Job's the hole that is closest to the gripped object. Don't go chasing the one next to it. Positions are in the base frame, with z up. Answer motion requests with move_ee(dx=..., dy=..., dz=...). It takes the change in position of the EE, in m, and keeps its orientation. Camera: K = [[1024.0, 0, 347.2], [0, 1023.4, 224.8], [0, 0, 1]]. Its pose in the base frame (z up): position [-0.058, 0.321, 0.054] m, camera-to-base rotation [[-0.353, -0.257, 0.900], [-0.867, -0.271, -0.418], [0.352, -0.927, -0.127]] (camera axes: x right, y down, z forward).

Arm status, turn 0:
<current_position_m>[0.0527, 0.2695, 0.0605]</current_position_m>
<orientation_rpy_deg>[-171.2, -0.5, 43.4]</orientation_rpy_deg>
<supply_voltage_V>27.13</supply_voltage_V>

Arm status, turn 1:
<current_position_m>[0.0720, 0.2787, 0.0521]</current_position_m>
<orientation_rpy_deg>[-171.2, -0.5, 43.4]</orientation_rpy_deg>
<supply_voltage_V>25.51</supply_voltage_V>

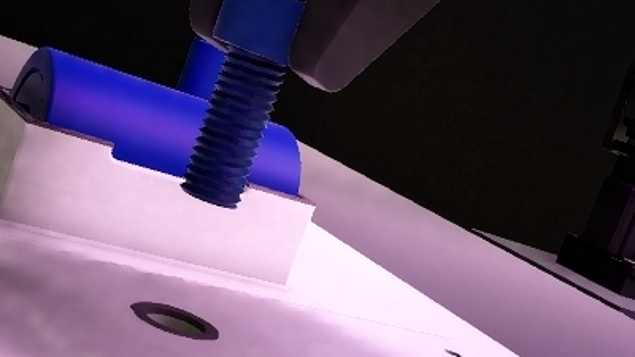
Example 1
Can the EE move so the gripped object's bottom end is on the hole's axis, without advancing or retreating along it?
move_ee(dx=0.0016, dy=-0.0020, dz=0.0000)

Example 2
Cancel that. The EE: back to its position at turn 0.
move_ee(dx=-0.0193, dy=-0.0092, dz=0.0084)

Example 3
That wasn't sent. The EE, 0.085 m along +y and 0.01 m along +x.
move_ee(dx=0.0100, dy=0.0850, dz=0.0000)

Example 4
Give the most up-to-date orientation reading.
[-171.2, -0.5, 43.4]
